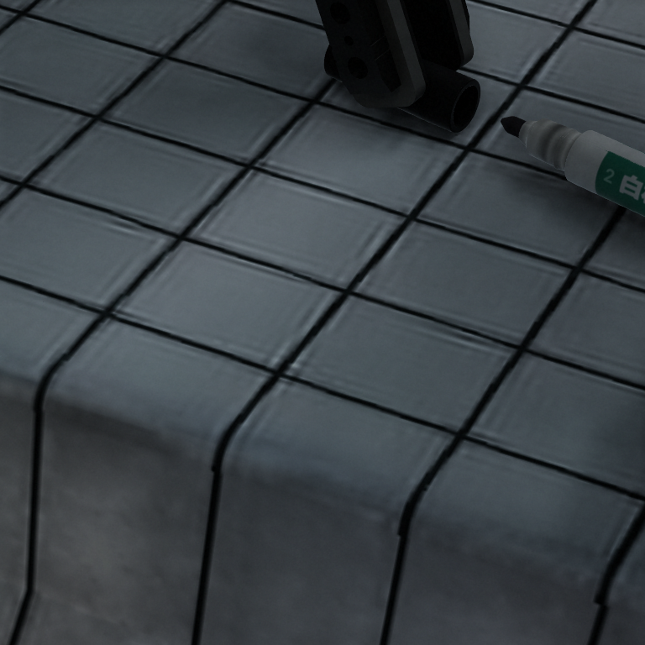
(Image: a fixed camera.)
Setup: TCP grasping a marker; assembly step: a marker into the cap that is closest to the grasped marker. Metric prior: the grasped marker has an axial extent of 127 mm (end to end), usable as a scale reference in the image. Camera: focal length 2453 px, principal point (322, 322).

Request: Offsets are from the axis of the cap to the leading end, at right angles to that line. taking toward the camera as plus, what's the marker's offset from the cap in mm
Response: +4 mm

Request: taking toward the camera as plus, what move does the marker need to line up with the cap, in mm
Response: -4 mm

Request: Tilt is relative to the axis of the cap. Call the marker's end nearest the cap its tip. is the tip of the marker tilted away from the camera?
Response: yes
